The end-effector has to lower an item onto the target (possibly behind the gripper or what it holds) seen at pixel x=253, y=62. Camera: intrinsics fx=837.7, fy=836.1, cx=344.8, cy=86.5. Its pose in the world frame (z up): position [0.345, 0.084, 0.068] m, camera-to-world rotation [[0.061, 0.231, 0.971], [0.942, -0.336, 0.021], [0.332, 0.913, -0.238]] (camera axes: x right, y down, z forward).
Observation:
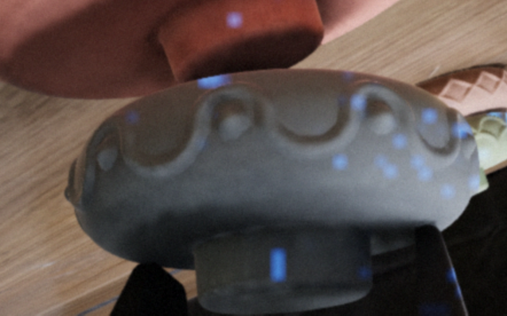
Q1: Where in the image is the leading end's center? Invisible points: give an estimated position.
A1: [275, 133]

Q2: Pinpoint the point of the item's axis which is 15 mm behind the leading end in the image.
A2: [281, 226]

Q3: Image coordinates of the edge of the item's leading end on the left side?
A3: [100, 151]

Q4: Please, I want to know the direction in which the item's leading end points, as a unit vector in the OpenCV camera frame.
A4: [-0.09, -0.92, 0.38]

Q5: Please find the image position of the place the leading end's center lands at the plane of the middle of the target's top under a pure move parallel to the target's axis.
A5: [250, 59]

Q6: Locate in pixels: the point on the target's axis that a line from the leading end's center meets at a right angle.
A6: [278, 135]

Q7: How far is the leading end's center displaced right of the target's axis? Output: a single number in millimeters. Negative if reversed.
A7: -0.3

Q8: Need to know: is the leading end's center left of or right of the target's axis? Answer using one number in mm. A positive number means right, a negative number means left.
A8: -0.3

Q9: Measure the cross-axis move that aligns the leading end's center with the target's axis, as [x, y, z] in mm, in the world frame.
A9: [2.1, 0.1, 0.0]

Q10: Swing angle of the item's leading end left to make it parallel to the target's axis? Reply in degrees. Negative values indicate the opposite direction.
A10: +14

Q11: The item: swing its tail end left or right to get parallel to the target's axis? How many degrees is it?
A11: 14° right

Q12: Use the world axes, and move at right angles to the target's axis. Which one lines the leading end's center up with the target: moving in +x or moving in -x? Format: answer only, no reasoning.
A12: +x

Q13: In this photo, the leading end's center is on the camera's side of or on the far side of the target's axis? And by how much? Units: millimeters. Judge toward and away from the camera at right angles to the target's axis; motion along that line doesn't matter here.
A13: 2.1 mm to the camera's side

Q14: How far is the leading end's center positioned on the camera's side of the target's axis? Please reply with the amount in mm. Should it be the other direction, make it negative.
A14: +2.1

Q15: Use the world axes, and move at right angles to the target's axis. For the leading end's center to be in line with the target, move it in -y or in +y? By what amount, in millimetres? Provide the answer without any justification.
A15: 0.1 mm +y

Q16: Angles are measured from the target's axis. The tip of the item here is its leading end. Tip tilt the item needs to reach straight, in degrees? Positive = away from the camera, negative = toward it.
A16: -8°

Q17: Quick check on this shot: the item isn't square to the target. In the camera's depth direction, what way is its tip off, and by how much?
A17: Away from the camera, 8°

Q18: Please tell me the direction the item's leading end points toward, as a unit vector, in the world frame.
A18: [0.15, 0.23, -0.96]
